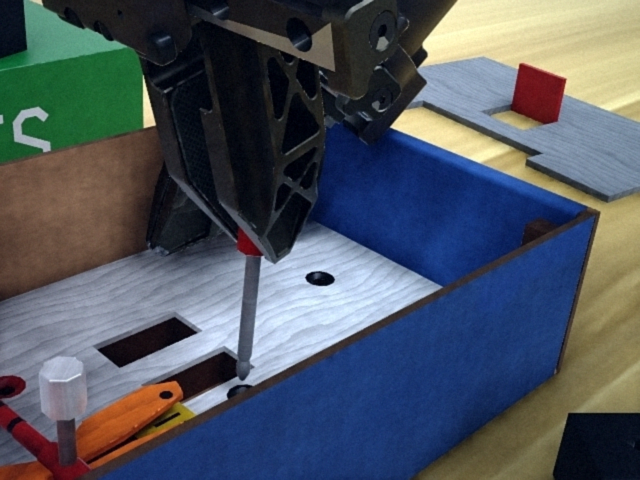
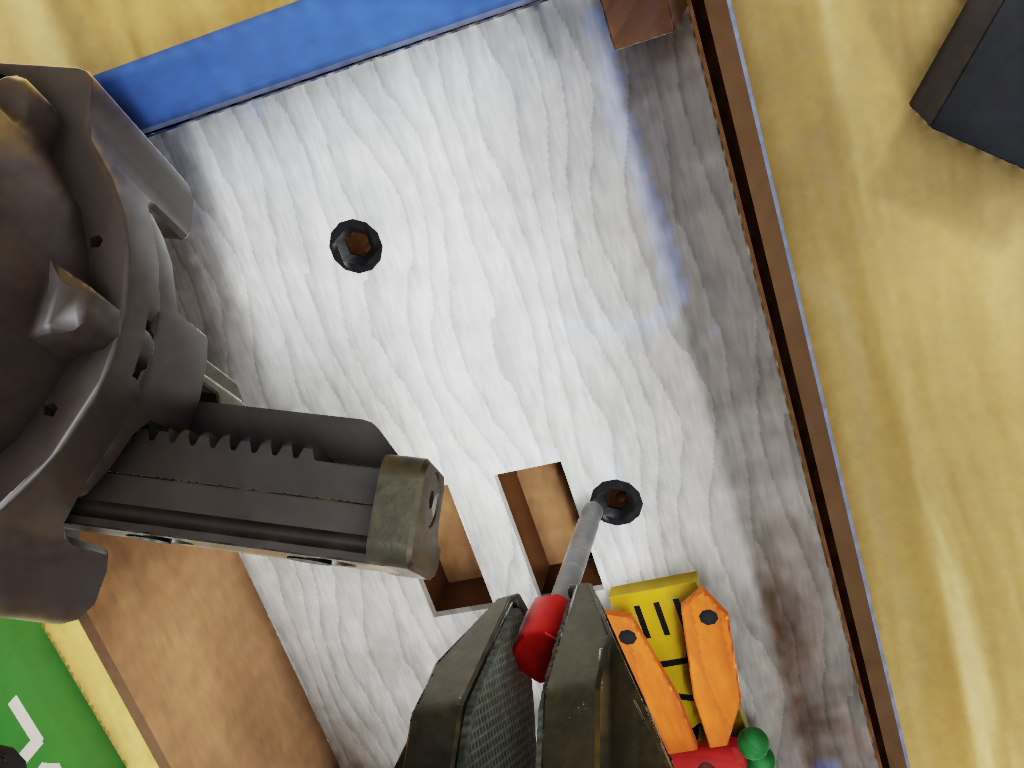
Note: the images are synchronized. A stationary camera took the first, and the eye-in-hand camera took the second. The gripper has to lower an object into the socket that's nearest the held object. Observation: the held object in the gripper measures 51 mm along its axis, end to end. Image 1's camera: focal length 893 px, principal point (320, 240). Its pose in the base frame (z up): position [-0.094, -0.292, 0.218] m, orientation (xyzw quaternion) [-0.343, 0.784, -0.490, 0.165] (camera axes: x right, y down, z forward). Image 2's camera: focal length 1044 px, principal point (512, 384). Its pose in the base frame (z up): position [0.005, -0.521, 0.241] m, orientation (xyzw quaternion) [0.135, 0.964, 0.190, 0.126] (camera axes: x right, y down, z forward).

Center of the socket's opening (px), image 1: (245, 395)
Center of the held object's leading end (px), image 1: (242, 379)
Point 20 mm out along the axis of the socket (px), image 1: (248, 335)
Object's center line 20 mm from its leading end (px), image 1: (248, 316)
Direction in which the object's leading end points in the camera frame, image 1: [-0.12, 0.90, 0.41]
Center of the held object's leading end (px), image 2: (594, 504)
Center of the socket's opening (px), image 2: (616, 502)
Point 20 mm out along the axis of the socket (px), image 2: (604, 559)
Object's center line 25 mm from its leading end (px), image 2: (572, 570)
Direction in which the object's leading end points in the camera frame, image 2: [0.23, -0.34, 0.91]
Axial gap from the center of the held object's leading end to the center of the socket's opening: 2.6 mm
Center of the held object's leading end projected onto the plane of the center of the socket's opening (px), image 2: (596, 497)
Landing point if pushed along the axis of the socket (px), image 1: (241, 387)
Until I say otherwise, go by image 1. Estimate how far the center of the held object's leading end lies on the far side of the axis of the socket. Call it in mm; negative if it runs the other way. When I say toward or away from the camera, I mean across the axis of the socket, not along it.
3.8
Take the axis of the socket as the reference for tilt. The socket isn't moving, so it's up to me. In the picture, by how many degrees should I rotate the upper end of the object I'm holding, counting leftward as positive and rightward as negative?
2°
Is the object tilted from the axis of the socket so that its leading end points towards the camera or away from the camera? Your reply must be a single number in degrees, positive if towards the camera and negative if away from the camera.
3
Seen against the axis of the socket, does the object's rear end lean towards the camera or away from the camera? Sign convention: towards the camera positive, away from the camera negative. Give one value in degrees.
-3
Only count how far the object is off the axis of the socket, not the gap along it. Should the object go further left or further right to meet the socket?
right
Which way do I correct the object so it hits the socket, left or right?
right
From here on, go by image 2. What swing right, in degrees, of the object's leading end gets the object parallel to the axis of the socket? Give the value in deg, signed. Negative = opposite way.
-3
